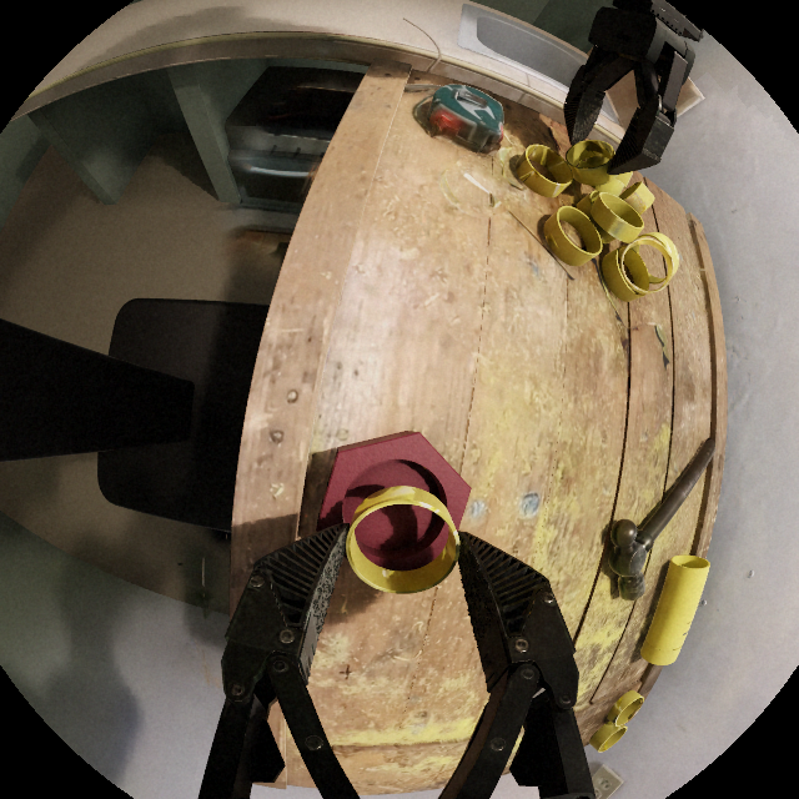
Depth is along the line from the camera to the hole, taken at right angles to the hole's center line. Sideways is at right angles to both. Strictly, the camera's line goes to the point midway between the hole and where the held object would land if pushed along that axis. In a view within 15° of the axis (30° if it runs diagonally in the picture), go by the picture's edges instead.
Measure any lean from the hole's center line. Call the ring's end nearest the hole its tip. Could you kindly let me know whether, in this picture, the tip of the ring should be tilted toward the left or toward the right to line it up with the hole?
The tip should be tilted toward the left.

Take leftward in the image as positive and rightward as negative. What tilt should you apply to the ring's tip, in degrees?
11.8°

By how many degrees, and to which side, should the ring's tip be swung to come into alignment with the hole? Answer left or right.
11.8 degrees, left

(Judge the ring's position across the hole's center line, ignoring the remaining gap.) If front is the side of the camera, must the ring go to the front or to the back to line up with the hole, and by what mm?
To the front, 8.0 mm.

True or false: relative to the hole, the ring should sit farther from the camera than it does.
False

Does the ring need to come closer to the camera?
Yes.
